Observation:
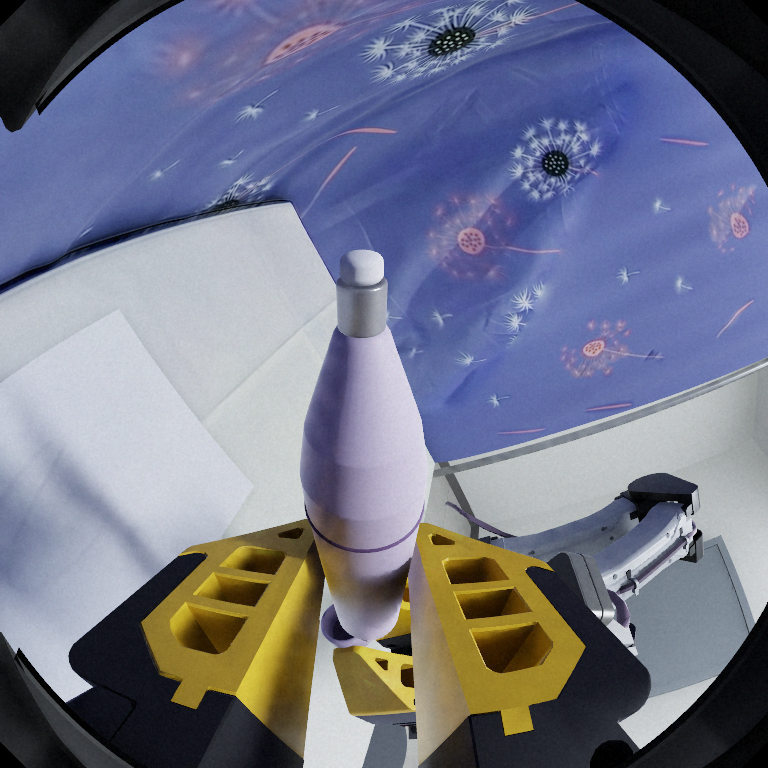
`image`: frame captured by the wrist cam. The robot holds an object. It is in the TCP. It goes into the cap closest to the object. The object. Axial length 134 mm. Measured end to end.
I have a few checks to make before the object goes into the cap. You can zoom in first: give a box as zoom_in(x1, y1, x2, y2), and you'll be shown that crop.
zoom_in(260, 490, 460, 690)
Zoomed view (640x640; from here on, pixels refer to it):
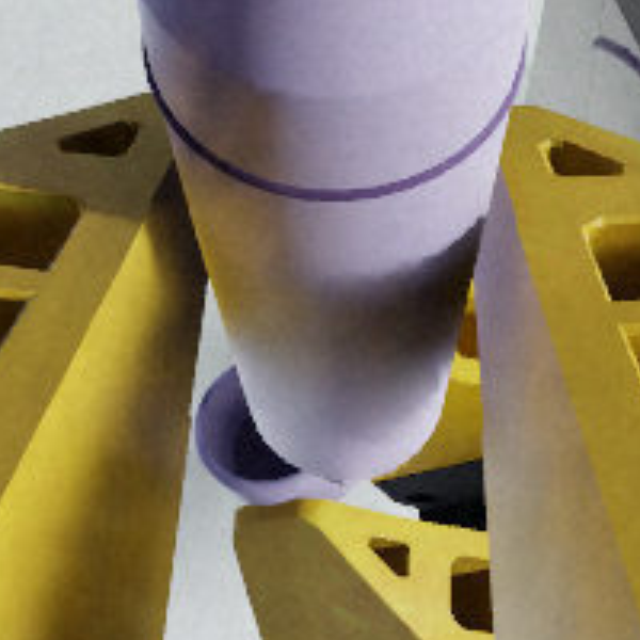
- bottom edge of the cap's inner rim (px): (262, 482)
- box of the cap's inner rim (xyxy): [201, 358, 335, 481]
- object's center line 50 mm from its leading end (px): (341, 282)

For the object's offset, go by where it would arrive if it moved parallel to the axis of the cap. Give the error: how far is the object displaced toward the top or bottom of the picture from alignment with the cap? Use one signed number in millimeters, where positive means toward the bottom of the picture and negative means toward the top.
+3 mm
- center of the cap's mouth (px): (267, 418)
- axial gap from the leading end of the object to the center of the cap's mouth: 5 mm

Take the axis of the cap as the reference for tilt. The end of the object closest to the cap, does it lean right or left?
It leans left.

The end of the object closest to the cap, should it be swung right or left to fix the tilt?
It should be swung right.
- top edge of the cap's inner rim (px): (271, 358)
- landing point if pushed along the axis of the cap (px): (358, 437)
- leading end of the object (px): (346, 423)
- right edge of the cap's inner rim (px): (336, 415)

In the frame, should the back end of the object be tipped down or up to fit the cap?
up

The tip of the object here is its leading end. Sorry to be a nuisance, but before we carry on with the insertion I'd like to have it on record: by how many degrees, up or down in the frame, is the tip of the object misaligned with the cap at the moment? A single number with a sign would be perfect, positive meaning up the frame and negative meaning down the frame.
+7°
